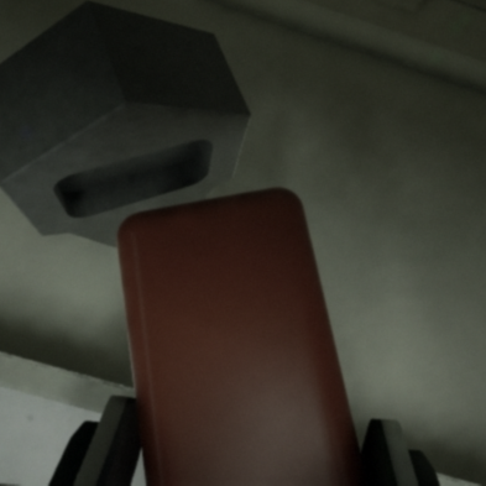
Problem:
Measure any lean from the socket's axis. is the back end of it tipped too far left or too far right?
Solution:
left
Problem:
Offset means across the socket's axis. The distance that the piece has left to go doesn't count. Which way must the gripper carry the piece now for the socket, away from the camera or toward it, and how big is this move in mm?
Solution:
Away from the camera, 18 mm.
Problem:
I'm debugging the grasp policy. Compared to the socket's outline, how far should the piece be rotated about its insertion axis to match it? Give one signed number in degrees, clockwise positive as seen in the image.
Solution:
11°
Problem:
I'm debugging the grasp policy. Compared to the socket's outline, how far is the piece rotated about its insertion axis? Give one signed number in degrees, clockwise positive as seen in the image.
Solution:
-11°
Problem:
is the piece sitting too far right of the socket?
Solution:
yes
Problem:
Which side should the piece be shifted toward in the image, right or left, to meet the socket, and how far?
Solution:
Left, 19 mm
